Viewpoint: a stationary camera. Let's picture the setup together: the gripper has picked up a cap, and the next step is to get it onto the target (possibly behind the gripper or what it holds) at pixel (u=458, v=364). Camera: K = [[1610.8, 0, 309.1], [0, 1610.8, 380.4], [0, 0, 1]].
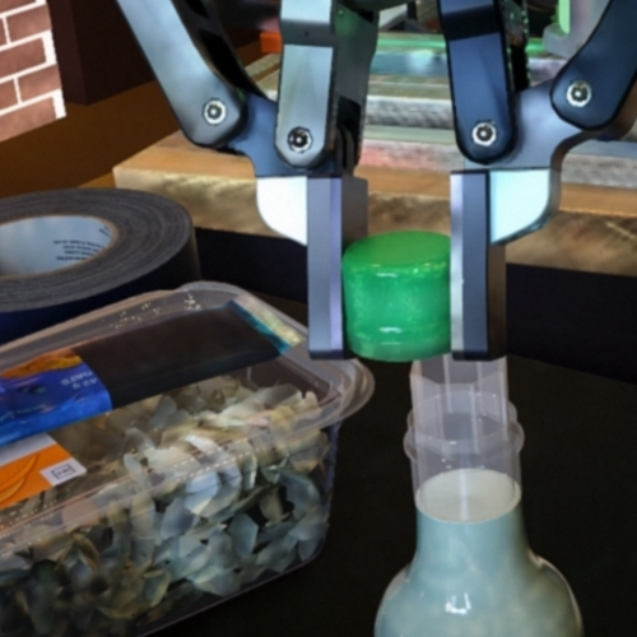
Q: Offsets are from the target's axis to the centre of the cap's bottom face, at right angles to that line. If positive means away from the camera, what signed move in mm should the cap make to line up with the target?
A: +1.5 mm
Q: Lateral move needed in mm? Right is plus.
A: 10.1 mm
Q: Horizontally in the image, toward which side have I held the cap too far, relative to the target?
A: The left.
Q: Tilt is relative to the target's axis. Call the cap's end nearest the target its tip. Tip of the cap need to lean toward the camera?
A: No
